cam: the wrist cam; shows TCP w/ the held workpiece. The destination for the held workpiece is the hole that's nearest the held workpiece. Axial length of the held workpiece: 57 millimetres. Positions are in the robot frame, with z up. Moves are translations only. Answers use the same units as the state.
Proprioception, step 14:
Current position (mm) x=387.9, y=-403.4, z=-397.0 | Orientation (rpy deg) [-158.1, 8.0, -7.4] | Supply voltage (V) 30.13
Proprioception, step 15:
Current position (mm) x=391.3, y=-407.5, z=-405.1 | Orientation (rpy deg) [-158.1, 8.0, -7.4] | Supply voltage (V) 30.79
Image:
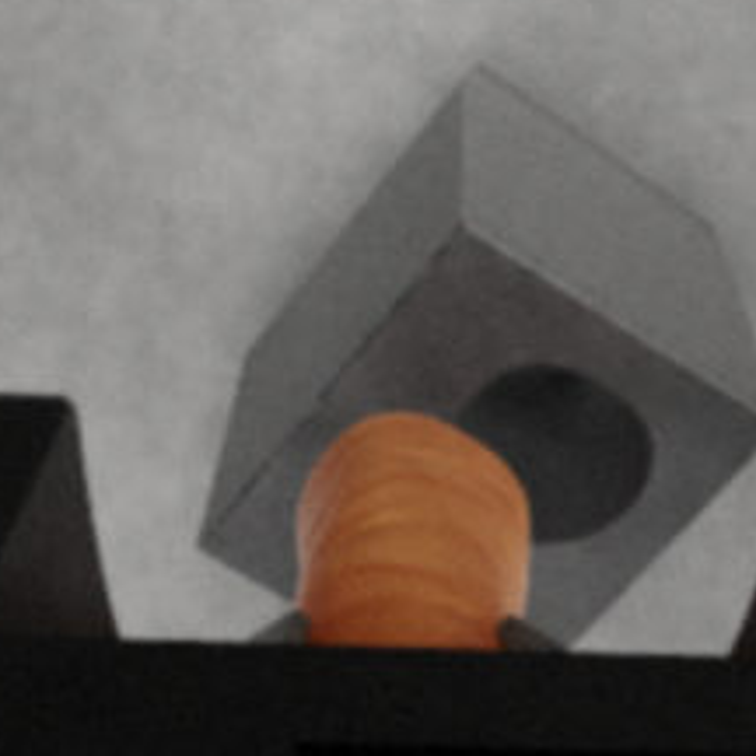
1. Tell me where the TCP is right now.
x=391.3, y=-407.5, z=-405.1
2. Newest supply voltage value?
30.79 V
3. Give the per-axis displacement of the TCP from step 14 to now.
x=3.4, y=-4.1, z=-8.1
